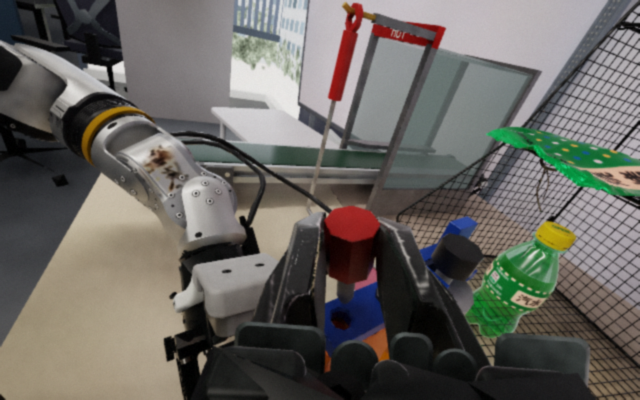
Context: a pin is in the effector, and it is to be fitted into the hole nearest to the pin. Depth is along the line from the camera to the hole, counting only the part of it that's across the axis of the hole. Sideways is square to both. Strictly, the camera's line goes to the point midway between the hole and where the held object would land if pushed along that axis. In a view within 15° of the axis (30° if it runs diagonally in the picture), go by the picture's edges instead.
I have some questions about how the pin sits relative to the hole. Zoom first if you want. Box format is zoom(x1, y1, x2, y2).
zoom(290, 240, 400, 350)
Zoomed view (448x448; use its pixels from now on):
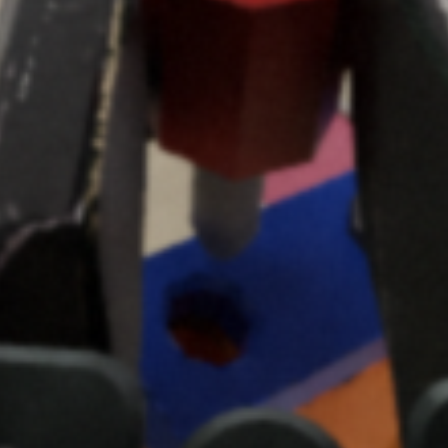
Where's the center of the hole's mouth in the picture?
[211, 319]
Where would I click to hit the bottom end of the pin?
[222, 243]
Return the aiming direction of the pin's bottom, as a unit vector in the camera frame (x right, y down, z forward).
[-0.01, 0.81, 0.58]
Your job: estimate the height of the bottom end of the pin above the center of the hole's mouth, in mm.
4
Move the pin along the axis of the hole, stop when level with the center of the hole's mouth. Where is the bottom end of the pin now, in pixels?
[211, 268]
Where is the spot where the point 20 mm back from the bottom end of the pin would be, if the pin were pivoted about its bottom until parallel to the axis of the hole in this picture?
[279, 103]
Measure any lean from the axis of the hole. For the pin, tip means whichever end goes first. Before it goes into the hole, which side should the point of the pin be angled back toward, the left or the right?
It should be angled back toward the left.
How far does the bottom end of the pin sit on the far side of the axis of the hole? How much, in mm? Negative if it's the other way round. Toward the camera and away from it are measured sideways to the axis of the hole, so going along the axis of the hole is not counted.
6
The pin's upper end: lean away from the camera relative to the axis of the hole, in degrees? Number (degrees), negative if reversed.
-9
